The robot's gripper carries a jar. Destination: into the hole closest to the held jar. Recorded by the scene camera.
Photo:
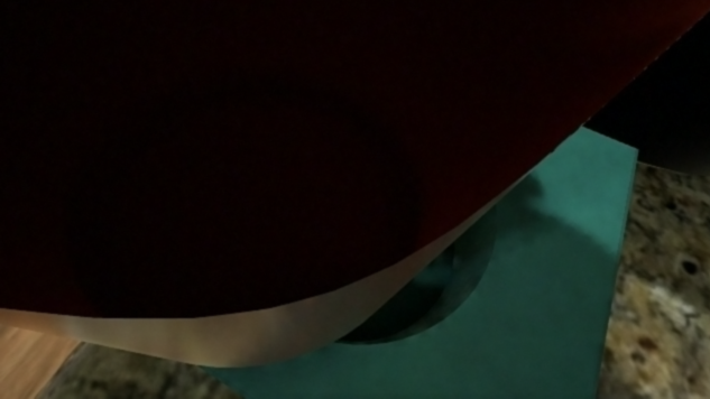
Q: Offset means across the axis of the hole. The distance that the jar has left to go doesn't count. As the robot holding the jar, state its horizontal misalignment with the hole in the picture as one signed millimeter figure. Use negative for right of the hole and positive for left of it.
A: +22.9 mm
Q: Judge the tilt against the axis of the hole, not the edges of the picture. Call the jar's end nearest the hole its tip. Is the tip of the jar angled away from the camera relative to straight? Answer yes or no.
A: no
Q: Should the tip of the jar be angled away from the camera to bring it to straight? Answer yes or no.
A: yes
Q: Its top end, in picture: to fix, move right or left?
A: left
